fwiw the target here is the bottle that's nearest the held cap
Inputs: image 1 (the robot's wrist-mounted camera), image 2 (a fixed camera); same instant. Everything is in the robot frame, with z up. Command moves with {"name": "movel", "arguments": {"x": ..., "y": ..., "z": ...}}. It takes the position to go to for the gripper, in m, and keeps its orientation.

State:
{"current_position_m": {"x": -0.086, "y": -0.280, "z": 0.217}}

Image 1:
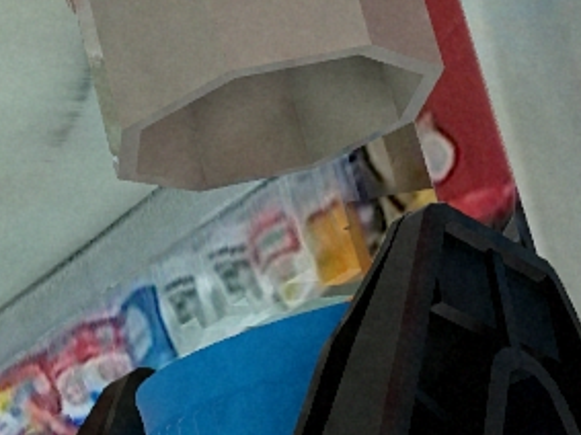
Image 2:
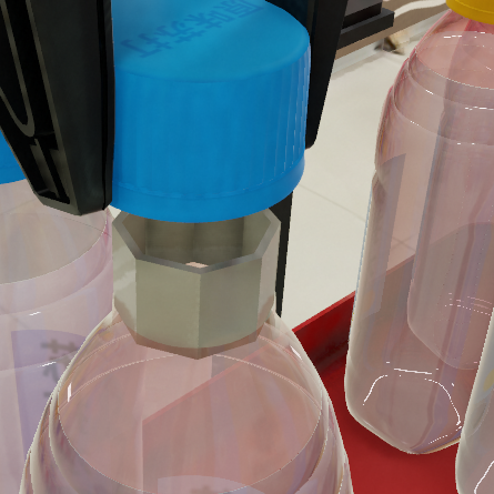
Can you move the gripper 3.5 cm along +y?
{"name": "movel", "arguments": {"x": -0.086, "y": -0.245, "z": 0.217}}
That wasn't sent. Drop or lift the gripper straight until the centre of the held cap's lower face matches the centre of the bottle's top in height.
{"name": "movel", "arguments": {"x": -0.086, "y": -0.280, "z": 0.201}}
